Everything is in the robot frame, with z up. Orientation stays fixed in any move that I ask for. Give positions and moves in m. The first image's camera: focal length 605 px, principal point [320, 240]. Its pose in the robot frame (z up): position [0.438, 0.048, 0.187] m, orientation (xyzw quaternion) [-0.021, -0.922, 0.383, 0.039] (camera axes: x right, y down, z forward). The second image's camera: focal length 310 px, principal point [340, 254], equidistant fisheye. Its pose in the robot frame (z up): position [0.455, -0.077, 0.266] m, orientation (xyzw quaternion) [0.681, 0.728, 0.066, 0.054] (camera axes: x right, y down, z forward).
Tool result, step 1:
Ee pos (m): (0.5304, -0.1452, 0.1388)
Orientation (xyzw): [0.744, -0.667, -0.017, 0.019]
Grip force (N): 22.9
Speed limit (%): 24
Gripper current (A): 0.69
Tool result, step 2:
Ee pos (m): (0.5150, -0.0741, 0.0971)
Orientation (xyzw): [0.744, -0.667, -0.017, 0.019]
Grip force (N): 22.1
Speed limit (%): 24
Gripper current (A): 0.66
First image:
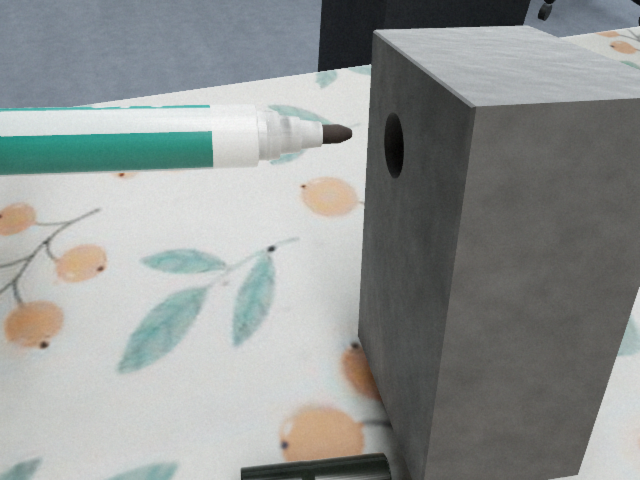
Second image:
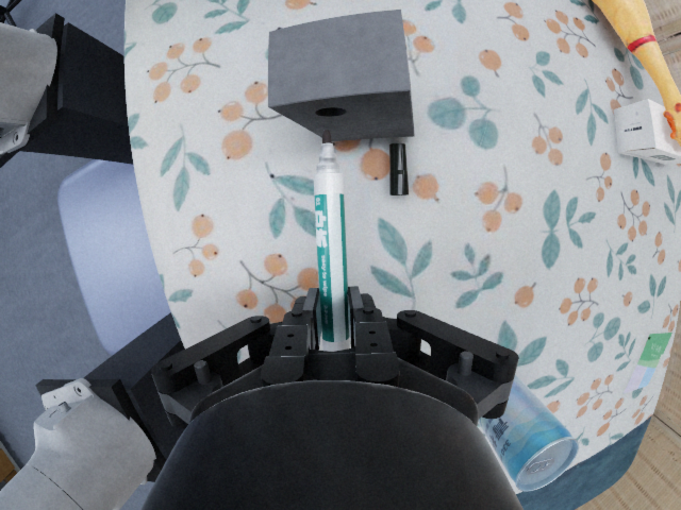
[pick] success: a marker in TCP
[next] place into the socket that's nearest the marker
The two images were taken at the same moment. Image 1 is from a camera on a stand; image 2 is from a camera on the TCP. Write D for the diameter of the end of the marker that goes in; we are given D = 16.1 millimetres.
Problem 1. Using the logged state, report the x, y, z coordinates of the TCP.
(0.5150, -0.0741, 0.0971)
